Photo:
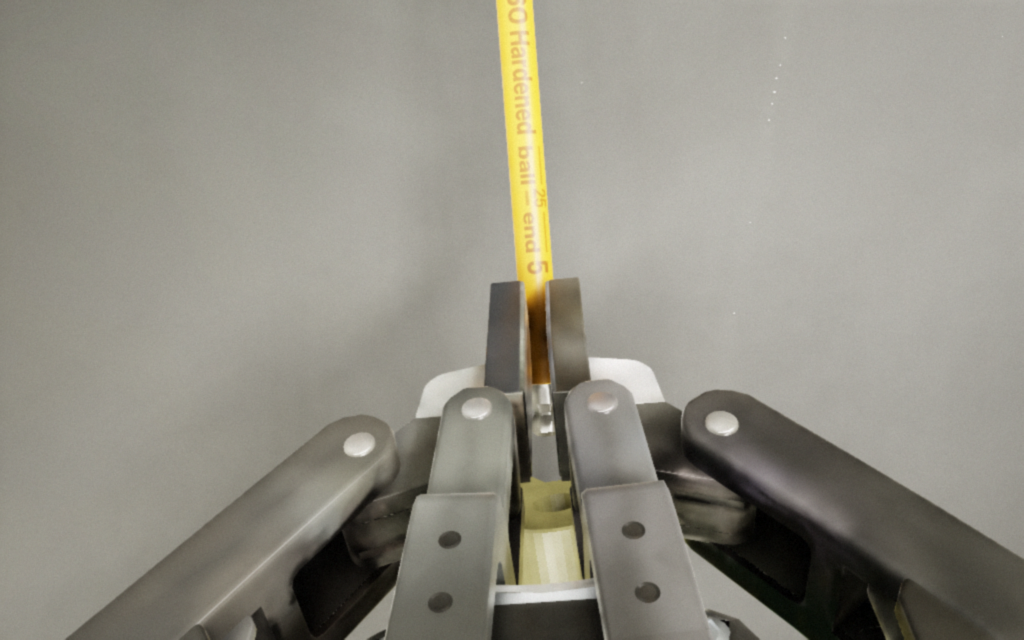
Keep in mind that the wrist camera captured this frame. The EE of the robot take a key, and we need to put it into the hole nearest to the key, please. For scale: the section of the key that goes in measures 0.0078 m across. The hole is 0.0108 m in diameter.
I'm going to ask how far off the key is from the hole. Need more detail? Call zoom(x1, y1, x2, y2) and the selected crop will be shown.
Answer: zoom(400, 310, 690, 600)
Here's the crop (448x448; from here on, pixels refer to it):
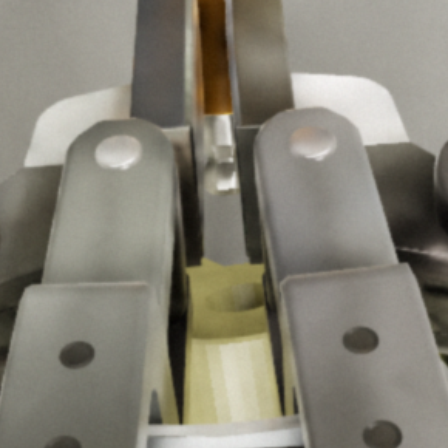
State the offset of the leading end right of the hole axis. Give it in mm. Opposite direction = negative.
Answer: 0.4
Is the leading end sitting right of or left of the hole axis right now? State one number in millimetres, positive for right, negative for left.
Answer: 0.4
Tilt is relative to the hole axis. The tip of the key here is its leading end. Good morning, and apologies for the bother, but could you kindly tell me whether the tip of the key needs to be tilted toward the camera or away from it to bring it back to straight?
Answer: Away
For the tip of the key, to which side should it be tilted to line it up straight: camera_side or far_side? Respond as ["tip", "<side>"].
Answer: ["tip", "far_side"]
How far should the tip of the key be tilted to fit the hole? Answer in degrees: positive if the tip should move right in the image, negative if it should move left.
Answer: +5°
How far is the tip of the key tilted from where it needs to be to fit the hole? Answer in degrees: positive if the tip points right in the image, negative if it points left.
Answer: -5°
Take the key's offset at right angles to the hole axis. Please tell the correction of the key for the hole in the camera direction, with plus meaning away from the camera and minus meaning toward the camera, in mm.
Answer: +2.0 mm
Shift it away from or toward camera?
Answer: Away
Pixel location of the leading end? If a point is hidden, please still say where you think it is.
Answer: (227, 192)
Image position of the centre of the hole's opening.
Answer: (241, 297)
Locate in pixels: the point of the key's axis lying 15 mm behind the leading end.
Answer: (218, 85)
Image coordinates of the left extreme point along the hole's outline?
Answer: (203, 303)
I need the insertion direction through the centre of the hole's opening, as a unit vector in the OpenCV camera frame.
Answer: [0.16, 0.98, 0.12]
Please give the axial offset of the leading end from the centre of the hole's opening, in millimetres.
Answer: 15.9
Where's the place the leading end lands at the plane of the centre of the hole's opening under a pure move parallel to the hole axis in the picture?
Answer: (244, 302)
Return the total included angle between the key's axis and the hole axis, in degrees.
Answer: 7
